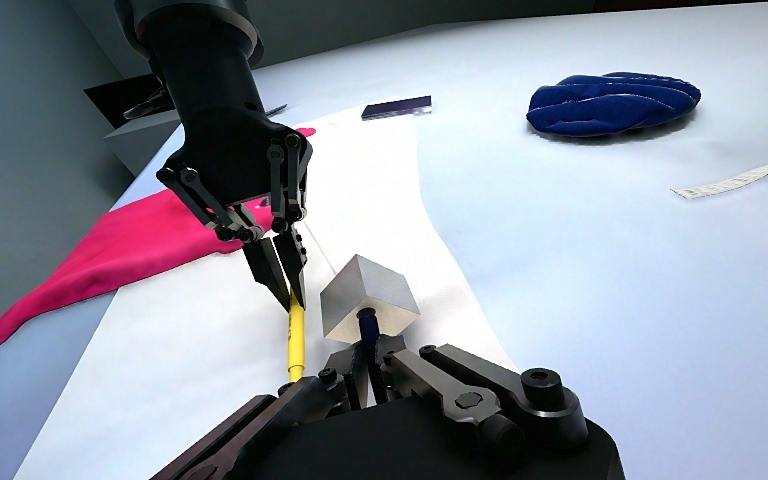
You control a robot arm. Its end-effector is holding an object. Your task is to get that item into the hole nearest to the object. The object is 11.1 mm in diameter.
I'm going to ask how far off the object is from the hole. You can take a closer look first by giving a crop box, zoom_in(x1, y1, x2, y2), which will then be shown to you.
zoom_in(320, 280, 440, 400)
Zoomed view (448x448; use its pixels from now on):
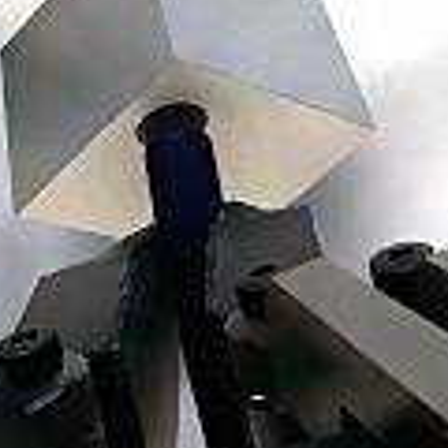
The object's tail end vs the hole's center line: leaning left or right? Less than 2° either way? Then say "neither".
left
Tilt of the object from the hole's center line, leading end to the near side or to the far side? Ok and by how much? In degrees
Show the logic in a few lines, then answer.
If it were straight, the object would be seen about 56° from end-on
It's seen about 76° from end-on
Its tail end leans 76 - 56 = 20° to the far side, so its leading end points to the near side
=> 20° to the near side
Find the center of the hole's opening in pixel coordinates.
[172, 126]
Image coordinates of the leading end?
[176, 141]
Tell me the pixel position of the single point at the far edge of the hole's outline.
[177, 147]
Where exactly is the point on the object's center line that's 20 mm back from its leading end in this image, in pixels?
[200, 273]
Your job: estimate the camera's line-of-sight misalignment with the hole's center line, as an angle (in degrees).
55
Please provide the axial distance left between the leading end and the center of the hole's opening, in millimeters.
4.0
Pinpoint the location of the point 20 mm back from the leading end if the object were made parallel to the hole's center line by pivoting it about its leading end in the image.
[204, 256]
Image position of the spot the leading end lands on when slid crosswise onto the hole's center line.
[177, 146]
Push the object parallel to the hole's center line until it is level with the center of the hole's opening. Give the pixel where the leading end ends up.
[171, 120]
